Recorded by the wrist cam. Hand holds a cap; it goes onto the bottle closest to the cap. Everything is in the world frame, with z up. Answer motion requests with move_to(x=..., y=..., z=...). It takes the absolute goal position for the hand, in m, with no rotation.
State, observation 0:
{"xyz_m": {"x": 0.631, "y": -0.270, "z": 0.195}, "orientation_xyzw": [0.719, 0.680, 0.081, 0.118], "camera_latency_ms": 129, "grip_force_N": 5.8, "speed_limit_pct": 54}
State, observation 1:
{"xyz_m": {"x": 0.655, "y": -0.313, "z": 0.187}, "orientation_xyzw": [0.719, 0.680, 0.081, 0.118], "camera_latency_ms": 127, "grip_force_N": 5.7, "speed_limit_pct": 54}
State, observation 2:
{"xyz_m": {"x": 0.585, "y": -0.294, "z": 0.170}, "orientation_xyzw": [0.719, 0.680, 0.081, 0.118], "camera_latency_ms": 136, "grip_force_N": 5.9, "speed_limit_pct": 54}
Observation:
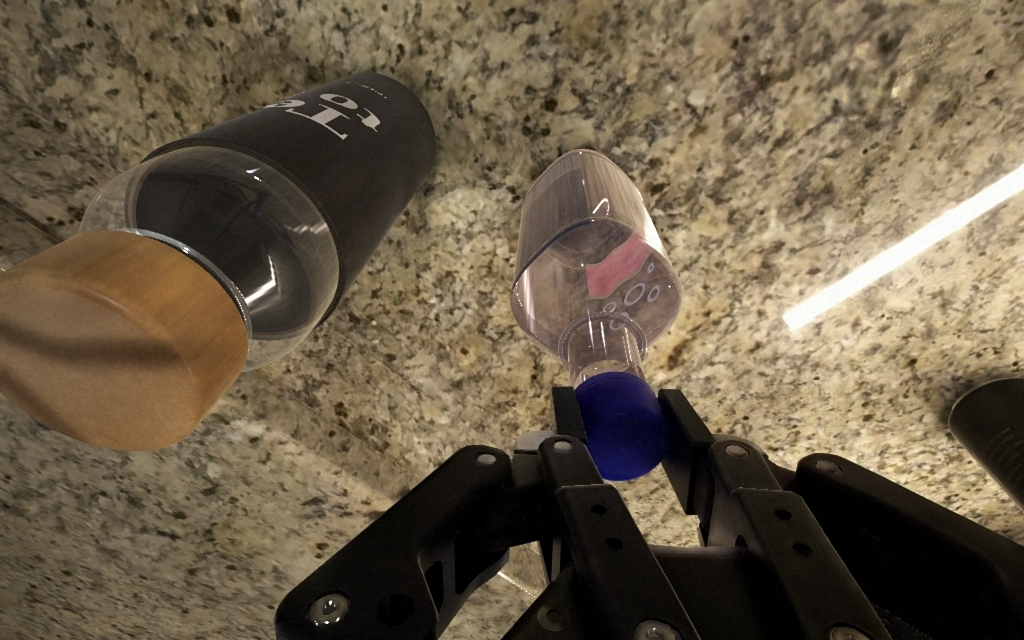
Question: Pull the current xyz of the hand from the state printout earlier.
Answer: {"x": 0.585, "y": -0.294, "z": 0.170}
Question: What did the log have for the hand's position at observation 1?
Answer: {"x": 0.655, "y": -0.313, "z": 0.187}
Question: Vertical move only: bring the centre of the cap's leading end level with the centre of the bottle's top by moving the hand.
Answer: move_to(x=0.585, y=-0.294, z=0.165)
